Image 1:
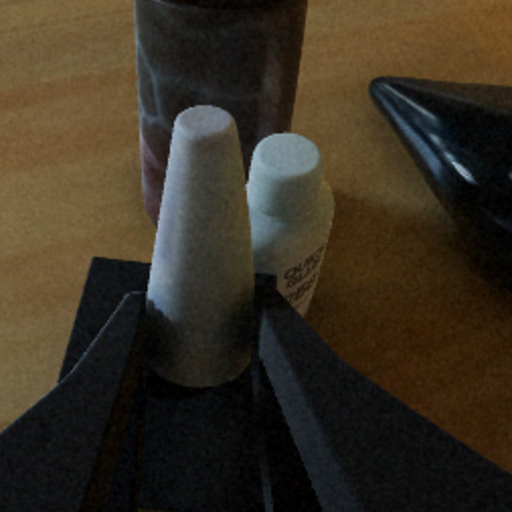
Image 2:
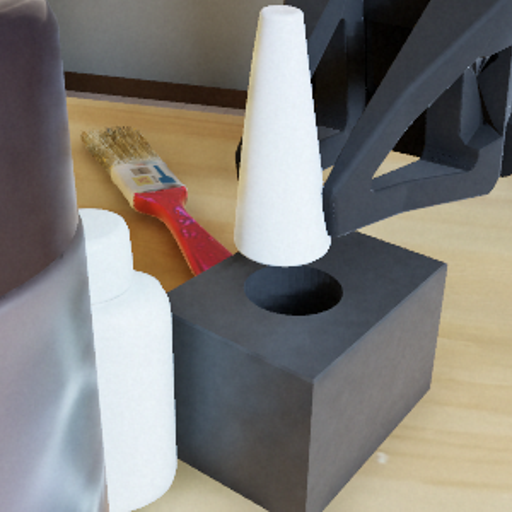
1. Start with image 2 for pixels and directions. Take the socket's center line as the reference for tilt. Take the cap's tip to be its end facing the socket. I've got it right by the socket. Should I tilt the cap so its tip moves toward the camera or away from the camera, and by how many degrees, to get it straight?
Tip toward the camera, 4°
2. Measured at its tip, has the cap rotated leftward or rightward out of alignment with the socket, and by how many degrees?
Rightward, 2°
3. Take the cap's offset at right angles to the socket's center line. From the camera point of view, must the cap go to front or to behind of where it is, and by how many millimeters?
To front, 5.2 mm
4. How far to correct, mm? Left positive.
-3.1 mm
